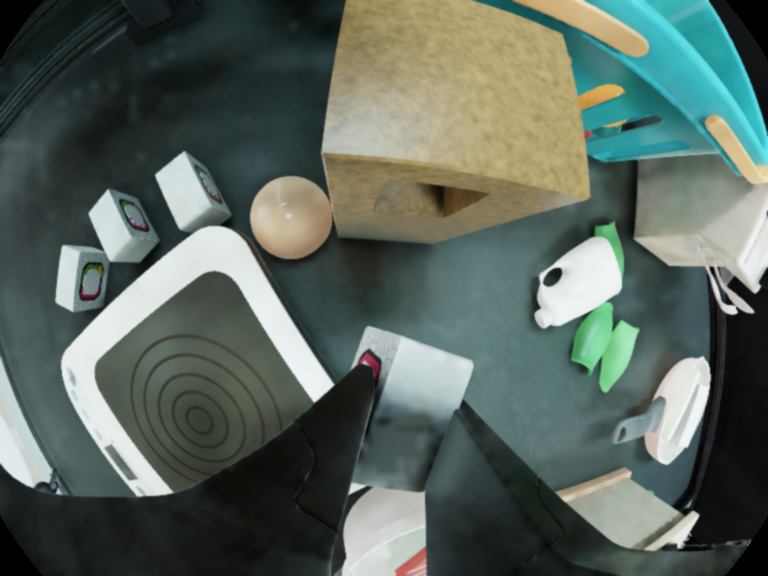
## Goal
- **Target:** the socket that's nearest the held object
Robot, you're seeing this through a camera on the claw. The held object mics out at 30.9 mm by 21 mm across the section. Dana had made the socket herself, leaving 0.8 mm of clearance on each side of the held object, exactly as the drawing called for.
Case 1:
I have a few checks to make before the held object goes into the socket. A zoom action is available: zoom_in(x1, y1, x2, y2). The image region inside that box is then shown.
zoom_in(240, 50, 690, 500)
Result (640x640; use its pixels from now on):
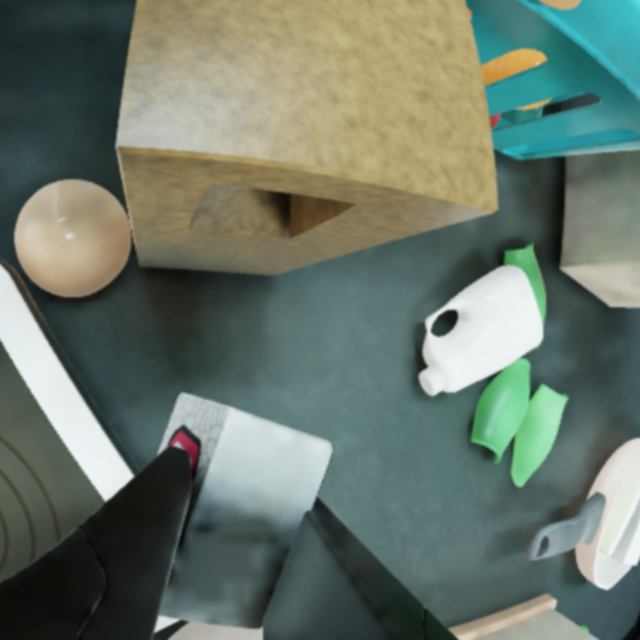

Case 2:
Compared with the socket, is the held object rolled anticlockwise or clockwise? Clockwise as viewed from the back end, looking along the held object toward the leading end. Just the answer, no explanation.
clockwise

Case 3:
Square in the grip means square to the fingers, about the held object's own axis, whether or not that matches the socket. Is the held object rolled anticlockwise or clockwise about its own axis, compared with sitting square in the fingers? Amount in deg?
clockwise, 10°

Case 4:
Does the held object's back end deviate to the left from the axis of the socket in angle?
yes

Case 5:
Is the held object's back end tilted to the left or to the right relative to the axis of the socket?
left

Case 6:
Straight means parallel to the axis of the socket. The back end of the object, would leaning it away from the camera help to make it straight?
Yes

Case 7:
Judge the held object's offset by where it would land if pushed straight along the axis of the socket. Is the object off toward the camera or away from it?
away

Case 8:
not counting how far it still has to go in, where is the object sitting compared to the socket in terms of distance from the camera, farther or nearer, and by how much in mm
farther, 5.4 mm

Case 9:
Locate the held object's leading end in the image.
[249, 414]

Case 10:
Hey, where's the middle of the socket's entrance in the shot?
[259, 217]

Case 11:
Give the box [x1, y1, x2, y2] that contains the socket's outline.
[186, 183, 360, 239]

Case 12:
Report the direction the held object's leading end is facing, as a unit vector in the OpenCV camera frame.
[0.34, -0.93, 0.14]

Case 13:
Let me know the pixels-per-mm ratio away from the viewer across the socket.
1.3

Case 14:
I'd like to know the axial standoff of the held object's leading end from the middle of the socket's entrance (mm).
35.6 mm

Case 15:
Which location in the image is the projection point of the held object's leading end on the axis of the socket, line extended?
[247, 421]

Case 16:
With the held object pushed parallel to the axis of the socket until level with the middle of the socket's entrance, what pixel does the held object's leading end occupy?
[260, 224]

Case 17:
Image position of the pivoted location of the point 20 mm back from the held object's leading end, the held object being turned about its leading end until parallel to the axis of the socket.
[240, 511]

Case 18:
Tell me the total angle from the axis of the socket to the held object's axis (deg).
20°
